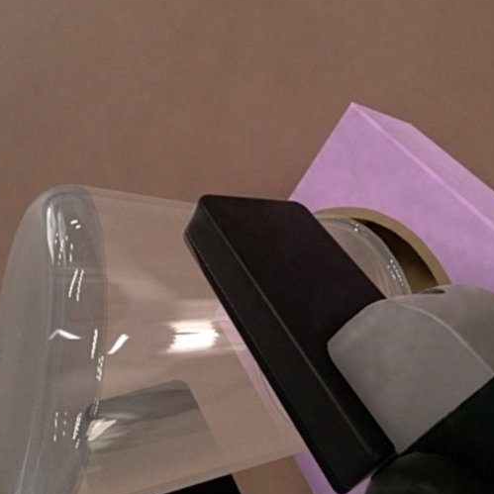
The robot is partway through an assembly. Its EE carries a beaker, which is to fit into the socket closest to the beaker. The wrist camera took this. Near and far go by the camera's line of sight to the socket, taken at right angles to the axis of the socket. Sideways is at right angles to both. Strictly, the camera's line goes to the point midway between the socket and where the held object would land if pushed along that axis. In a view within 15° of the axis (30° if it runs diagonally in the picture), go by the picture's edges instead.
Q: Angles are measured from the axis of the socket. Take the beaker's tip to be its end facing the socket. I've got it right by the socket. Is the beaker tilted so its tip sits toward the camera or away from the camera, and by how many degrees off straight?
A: Tip toward the camera, 4°
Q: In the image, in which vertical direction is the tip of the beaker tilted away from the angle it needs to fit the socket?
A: Down
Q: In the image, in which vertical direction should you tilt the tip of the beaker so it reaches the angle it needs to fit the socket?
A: Up
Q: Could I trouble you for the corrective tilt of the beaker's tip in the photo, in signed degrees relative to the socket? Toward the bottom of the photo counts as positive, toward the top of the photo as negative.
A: -7°
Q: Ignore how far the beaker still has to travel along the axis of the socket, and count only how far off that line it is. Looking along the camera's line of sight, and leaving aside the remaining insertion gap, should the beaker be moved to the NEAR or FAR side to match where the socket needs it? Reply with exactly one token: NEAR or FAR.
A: FAR
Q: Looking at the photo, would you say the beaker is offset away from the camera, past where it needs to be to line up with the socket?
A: No
